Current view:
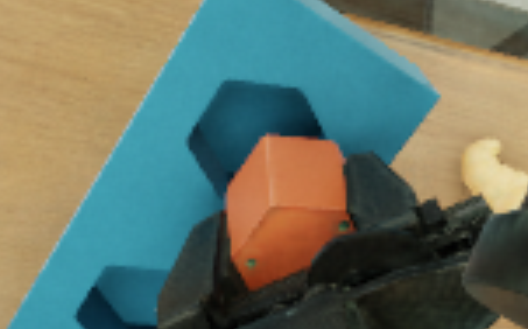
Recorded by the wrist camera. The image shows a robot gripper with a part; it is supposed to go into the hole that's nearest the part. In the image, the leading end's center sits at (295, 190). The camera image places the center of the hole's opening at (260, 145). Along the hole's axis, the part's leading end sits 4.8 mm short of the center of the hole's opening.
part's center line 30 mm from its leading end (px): (304, 246)
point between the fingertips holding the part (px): (299, 215)
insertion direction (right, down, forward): [-0.09, -0.39, 0.91]
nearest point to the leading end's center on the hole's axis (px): (260, 150)
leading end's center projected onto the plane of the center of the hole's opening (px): (295, 183)
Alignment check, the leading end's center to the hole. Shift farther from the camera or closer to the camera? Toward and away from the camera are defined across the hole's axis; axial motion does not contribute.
closer
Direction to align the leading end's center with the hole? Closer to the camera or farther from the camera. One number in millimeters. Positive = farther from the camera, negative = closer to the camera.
-14.2
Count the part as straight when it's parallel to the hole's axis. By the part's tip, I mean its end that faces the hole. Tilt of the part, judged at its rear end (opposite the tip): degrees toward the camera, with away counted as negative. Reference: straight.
-5.9°
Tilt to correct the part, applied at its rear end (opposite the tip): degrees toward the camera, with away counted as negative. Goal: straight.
5.9°
